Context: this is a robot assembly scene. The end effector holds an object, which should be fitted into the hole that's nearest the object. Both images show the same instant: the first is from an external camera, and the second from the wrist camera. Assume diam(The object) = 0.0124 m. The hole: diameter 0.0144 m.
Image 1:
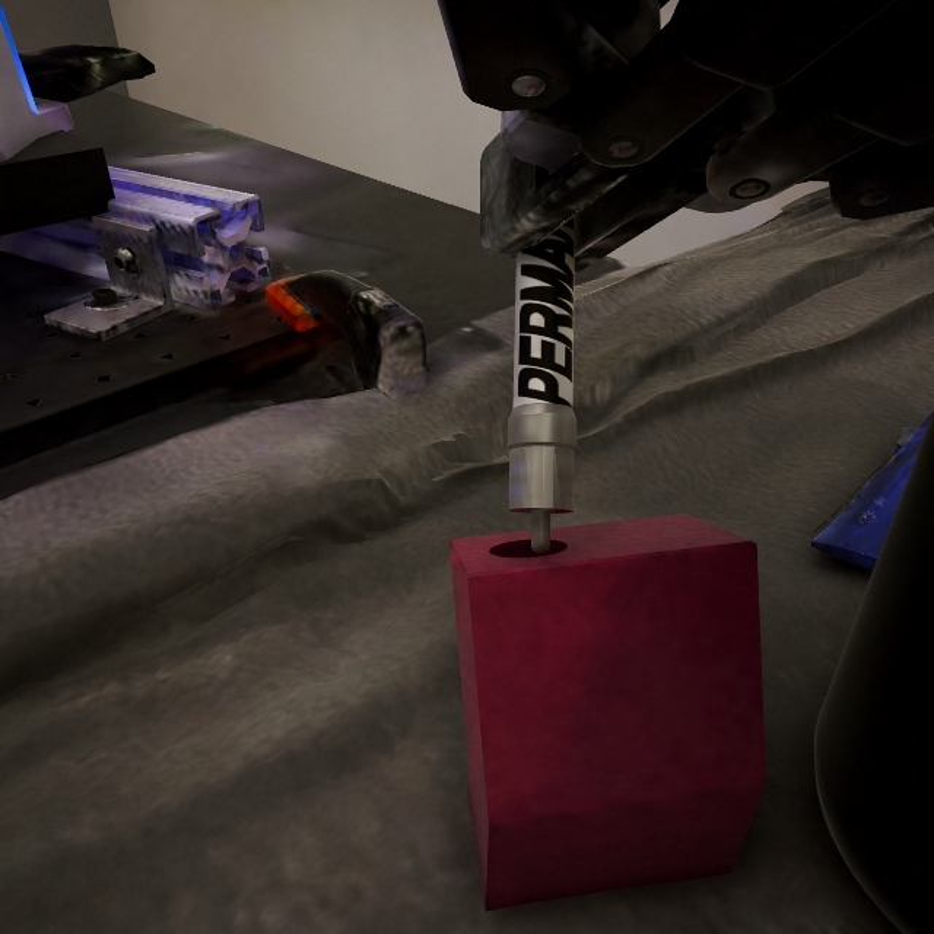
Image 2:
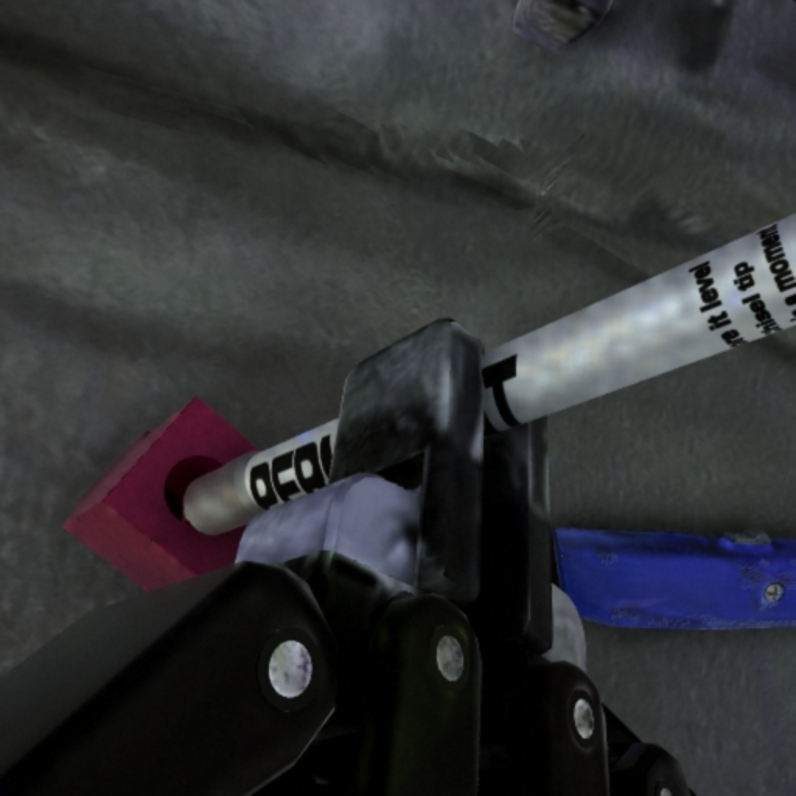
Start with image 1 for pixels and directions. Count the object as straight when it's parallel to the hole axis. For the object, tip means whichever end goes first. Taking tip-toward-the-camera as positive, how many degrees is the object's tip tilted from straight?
15.6 degrees
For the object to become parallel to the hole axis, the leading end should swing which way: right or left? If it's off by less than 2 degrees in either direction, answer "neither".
Right
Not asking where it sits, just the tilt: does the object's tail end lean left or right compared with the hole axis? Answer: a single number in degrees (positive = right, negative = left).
5.2
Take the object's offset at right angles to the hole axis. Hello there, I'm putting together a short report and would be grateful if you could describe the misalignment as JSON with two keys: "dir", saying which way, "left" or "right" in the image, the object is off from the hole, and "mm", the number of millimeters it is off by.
{"dir": "right", "mm": 2.1}
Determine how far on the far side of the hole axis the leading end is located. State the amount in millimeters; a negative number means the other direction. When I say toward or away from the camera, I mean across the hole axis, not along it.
-4.9
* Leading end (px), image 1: (540, 553)
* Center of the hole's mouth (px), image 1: (528, 548)
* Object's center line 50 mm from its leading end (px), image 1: (544, 283)
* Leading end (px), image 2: (188, 514)
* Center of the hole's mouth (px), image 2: (200, 490)
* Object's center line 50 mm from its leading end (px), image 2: (366, 442)
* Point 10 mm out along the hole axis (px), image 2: (216, 482)
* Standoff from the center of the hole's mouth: 0.0 mm
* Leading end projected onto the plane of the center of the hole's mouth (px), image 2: (188, 514)
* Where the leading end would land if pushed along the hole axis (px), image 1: (540, 553)
